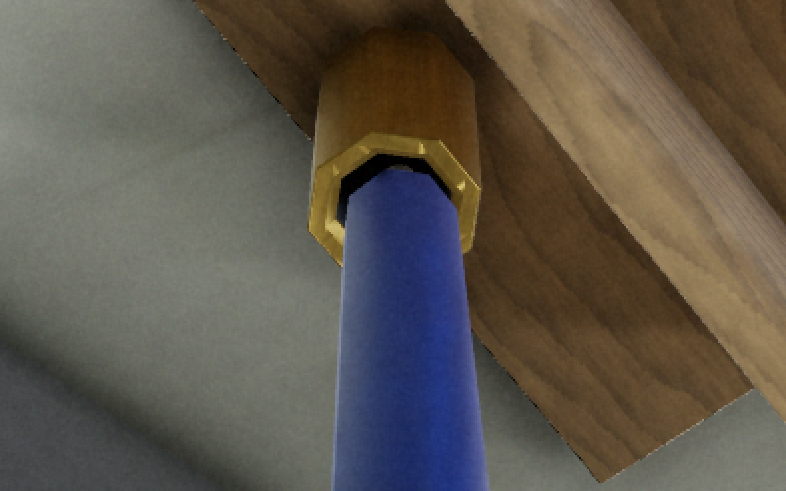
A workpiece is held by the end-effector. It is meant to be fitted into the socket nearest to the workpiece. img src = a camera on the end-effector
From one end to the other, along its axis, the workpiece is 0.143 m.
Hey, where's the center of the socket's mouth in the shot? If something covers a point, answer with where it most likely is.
(394, 209)
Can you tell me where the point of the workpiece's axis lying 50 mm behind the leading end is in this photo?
(404, 364)
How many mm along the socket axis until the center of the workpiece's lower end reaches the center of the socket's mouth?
4.1 mm
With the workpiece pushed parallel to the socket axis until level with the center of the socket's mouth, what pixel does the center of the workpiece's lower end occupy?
(398, 158)
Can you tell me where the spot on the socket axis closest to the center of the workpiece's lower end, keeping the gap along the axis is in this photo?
(394, 228)
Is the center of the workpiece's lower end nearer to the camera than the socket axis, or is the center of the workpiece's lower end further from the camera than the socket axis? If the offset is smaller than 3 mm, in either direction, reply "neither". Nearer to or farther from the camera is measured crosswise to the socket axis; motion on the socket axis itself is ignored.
Nearer
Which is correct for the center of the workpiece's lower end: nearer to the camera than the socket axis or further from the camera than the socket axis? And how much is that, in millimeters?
Nearer, 5.7 mm
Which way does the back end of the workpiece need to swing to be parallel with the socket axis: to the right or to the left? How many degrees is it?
0 deg
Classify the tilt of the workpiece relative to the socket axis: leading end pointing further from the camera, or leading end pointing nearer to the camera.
Further
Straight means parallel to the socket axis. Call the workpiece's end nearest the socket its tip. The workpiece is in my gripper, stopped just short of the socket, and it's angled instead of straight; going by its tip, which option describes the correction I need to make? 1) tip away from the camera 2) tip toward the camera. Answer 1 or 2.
2
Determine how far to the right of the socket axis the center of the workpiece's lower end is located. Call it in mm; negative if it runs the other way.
0.5
